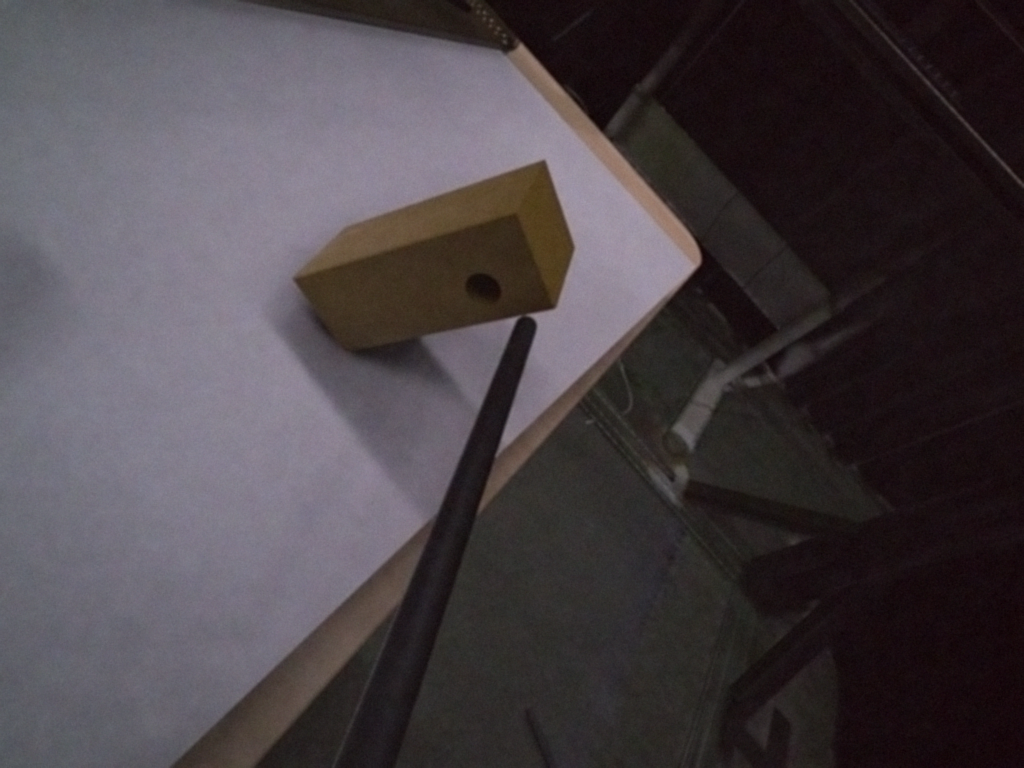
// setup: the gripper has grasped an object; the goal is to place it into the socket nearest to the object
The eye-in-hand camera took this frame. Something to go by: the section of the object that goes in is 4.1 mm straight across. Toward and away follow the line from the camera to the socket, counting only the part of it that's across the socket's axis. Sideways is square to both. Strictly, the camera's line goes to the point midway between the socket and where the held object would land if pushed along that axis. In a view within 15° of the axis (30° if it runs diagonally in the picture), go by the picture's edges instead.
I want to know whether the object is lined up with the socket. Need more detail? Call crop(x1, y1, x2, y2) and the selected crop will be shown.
crop(420, 250, 620, 450)
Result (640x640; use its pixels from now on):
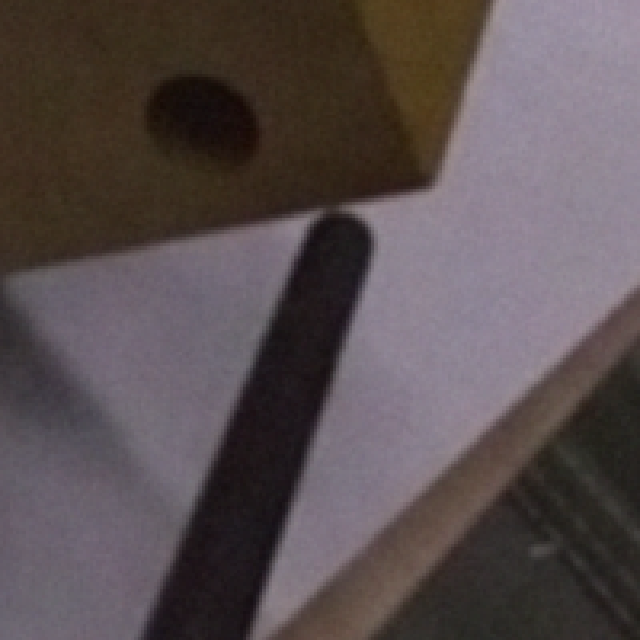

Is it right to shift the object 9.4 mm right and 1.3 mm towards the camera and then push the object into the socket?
No. That move goes the wrong way. Shift the object 9.4 mm left and 1.3 mm towards the camera. Then push it straight in.

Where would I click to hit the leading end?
(344, 231)

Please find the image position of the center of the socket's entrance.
(202, 127)

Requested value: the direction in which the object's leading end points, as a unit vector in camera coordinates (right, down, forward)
[0.23, -0.65, 0.72]

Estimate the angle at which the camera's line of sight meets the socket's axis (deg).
36

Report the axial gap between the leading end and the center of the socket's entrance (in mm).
1.6

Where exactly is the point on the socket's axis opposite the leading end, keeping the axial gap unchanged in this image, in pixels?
(194, 143)

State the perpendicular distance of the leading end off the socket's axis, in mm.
9.5
